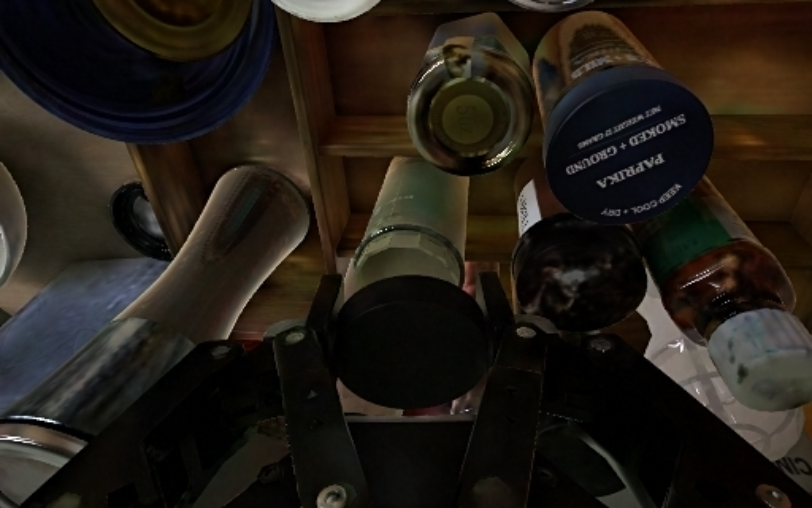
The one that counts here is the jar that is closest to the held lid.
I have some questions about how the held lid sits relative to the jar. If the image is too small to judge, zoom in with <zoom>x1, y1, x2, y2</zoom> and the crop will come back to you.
<zoom>200, 80, 570, 450</zoom>
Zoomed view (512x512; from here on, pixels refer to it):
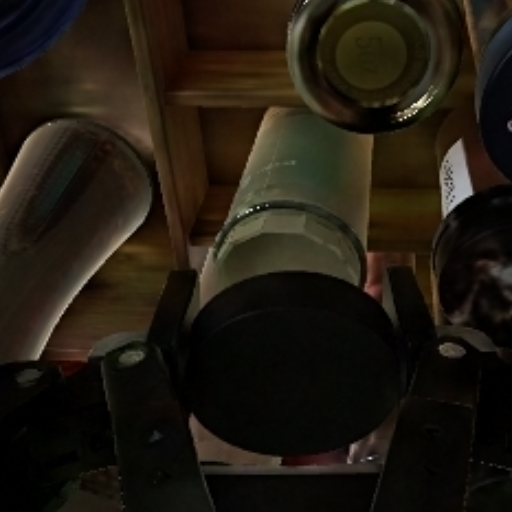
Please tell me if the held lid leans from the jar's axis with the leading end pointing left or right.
left
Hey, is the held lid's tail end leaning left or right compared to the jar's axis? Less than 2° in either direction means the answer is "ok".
right
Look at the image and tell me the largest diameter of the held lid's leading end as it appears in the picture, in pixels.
210
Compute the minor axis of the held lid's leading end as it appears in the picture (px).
149
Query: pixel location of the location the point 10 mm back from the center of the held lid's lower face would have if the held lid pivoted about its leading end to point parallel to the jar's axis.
(286, 382)
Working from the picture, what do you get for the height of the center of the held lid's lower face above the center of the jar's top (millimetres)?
40
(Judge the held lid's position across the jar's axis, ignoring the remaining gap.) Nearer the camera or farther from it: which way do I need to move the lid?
Farther from it.
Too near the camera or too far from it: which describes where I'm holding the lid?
Too near the camera.
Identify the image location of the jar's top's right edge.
(357, 302)
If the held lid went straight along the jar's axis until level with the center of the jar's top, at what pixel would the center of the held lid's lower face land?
(308, 254)
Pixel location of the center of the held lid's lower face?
(291, 351)
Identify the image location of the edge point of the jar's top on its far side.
(275, 341)
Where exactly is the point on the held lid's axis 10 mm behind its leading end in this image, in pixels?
(292, 383)
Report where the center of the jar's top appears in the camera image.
(284, 288)
